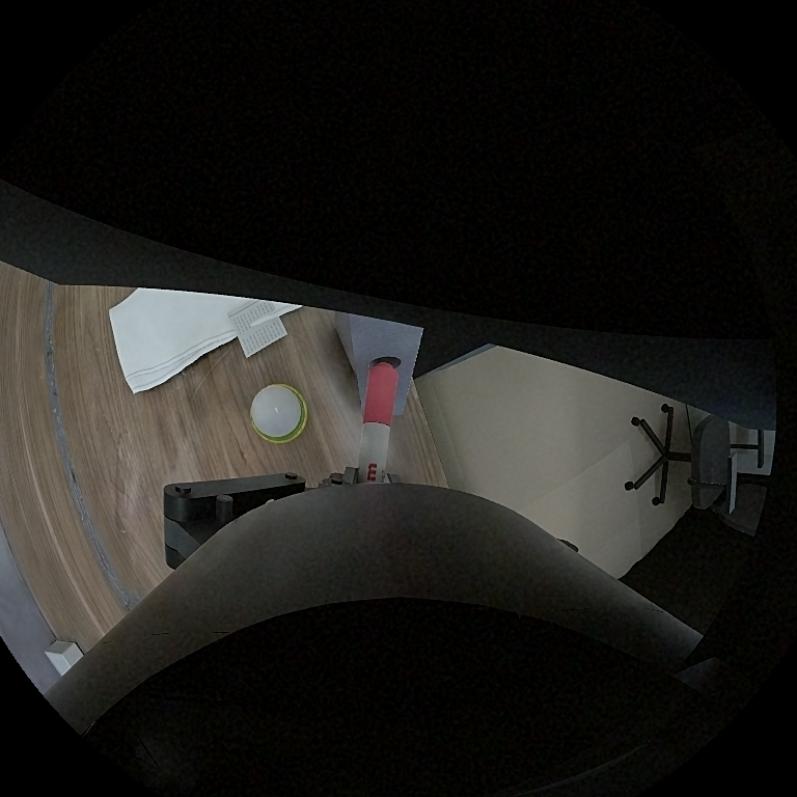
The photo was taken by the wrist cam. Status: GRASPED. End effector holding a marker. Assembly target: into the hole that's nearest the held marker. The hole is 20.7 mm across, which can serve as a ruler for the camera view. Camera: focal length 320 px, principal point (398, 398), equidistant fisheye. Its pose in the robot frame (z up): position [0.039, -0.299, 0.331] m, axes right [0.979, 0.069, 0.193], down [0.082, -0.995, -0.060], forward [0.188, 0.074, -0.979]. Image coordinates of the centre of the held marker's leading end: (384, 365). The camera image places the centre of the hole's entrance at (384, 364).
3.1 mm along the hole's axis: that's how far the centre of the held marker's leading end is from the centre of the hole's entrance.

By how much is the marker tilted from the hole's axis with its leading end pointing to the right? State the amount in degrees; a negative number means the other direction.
14.1
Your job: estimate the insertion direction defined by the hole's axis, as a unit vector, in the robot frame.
[-0.15, 0.94, -0.29]
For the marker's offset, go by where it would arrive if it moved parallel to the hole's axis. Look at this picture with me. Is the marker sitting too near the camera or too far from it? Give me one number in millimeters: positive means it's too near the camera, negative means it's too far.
+4 mm
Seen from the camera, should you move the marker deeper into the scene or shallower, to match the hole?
Deeper
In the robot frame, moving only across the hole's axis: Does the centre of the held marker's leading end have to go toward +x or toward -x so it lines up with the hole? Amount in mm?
+x, 1 mm
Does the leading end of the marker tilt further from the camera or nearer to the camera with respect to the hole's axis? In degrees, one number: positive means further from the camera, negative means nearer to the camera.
0.9
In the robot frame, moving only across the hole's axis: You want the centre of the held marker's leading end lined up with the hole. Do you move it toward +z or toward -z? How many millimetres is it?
-z, 4 mm
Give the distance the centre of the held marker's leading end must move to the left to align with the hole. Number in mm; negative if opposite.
0
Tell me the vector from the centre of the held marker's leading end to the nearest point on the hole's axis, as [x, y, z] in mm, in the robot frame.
[1.2, -1.1, -4.0]
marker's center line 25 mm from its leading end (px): (379, 404)
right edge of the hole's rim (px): (401, 361)
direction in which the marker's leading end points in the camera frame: [0.11, -0.93, 0.34]
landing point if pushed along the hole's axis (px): (384, 361)
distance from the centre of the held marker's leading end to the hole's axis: 4 mm
